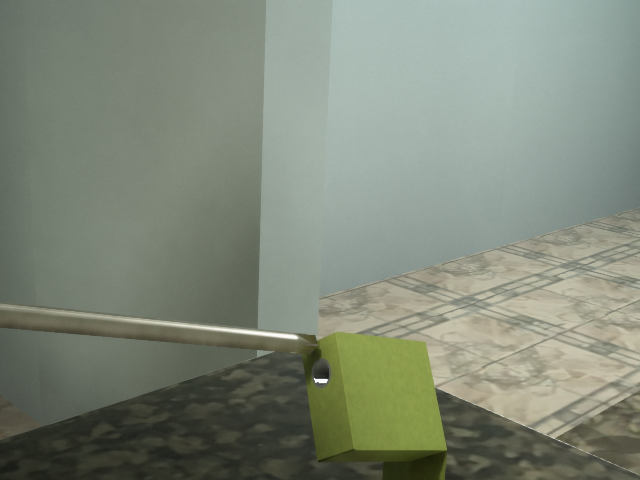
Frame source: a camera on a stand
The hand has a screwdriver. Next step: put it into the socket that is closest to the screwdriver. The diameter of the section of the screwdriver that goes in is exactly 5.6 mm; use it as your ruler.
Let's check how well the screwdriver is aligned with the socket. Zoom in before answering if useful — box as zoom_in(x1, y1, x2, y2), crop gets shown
zoom_in(230, 290, 350, 410)
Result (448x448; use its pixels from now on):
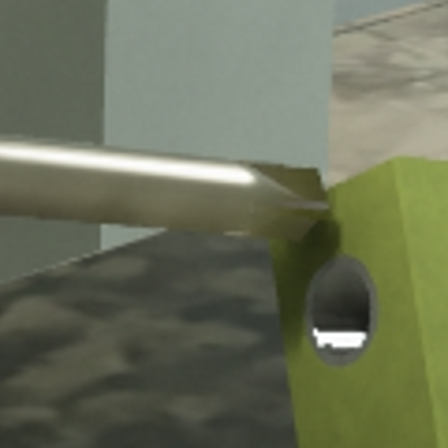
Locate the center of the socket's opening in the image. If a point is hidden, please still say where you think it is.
(341, 311)
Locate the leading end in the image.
(320, 205)
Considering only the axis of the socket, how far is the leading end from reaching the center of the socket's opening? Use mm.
1 mm
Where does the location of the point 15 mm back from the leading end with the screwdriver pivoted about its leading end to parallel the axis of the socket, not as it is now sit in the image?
(167, 189)
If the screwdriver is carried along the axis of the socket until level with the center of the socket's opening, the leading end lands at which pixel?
(327, 206)
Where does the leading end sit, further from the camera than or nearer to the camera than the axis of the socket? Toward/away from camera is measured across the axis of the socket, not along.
Further
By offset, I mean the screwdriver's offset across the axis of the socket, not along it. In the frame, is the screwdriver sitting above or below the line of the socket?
Above
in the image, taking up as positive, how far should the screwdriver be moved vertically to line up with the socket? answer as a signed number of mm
-8 mm
